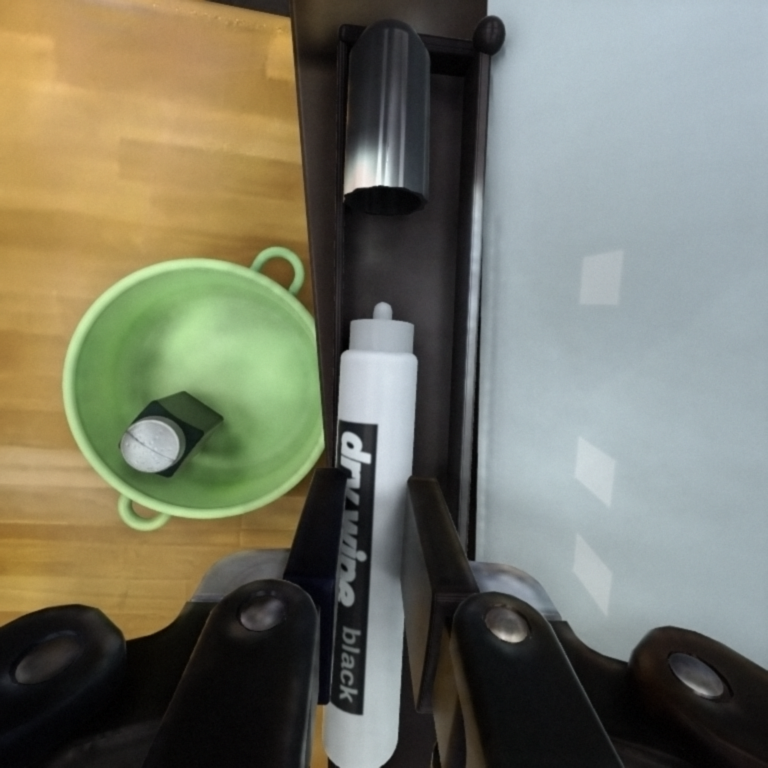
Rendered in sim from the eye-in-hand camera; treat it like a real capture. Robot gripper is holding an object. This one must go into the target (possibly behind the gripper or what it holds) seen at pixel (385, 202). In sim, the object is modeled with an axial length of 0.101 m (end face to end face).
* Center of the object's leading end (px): x=383, y=302

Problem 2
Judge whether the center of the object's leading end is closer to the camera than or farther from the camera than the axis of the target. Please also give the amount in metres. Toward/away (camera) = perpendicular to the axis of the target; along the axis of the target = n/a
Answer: 0.0018 m farther
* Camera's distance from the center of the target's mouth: 9.5 cm
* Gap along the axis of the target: 0.0212 m
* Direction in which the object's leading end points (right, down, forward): [0.05, -1.00, -0.01]
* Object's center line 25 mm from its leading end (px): x=377, y=411
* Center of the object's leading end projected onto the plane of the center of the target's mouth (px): x=386, y=205

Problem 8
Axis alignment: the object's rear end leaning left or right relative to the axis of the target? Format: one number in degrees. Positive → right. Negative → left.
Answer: -1

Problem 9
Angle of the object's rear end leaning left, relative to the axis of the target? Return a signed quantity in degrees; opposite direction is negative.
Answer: 1

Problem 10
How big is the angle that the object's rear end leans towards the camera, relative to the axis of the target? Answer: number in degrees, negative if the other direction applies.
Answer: 5

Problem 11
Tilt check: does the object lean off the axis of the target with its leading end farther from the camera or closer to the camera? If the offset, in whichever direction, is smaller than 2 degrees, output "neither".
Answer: Farther
